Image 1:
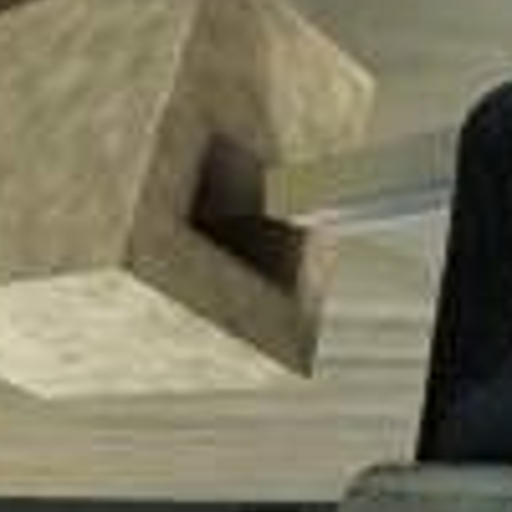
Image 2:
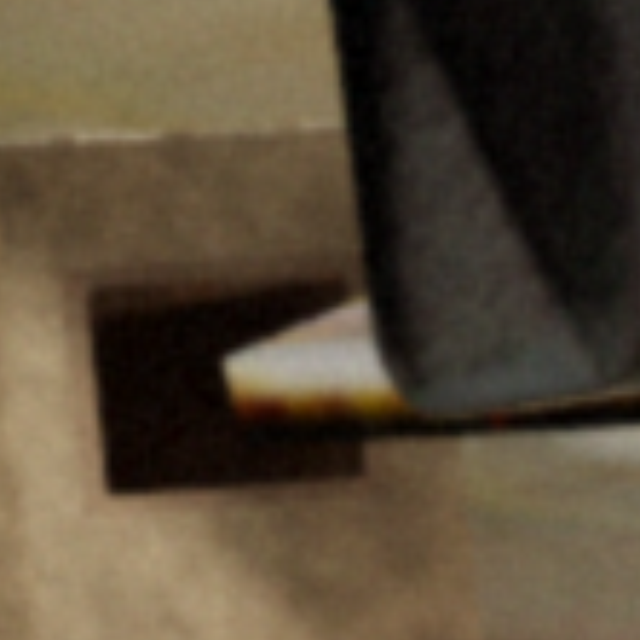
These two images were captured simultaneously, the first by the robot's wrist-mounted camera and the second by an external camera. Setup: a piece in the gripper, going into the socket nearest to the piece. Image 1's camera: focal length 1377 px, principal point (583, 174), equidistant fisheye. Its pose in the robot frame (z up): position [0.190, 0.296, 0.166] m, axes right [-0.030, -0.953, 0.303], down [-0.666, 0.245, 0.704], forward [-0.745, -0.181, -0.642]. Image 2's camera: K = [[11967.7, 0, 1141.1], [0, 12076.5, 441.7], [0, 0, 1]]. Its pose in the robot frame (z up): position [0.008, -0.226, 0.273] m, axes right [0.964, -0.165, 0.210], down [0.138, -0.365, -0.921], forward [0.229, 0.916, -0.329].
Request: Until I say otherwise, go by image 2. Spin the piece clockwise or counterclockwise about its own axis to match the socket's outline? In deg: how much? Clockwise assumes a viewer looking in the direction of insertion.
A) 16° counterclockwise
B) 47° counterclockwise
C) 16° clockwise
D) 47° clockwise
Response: C

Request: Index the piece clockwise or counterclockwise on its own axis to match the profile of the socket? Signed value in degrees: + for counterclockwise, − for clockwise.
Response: -16
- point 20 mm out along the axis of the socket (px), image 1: (426, 185)
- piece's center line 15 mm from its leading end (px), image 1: (437, 174)
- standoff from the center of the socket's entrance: 6 mm
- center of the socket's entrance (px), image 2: (227, 383)
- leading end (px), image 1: (298, 204)
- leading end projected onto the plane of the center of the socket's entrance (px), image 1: (252, 212)
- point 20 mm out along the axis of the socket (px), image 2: (476, 338)

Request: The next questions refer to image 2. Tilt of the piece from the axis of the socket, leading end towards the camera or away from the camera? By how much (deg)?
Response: away, 2°

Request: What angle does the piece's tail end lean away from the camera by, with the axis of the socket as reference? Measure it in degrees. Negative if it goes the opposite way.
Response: -2

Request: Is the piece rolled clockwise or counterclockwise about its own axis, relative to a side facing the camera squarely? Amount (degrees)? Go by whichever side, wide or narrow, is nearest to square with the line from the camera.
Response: counterclockwise, 16°
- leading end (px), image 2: (300, 371)
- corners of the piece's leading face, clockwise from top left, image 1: (264, 170), (329, 192), (330, 237), (264, 218)
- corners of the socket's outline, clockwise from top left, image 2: (84, 287), (345, 271), (367, 477), (106, 496)
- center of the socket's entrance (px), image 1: (252, 213)
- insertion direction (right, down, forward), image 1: [-0.87, 0.13, 0.48]
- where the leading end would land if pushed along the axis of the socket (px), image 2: (229, 383)

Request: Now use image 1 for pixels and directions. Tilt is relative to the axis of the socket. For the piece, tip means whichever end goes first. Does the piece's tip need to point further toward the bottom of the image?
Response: No

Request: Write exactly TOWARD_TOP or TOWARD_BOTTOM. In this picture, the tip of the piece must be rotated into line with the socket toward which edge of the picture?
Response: TOWARD_TOP
